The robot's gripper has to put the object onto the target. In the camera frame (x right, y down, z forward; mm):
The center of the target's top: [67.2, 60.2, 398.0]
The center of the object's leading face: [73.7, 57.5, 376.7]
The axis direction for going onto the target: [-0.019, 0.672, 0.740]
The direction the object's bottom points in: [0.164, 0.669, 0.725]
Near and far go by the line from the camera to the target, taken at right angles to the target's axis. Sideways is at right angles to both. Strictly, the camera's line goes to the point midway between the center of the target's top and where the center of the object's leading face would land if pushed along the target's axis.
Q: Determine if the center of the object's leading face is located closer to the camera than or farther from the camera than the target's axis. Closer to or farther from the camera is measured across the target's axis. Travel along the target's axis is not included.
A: closer
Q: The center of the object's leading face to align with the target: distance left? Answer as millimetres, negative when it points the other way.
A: 9.9
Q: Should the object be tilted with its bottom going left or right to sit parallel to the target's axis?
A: left
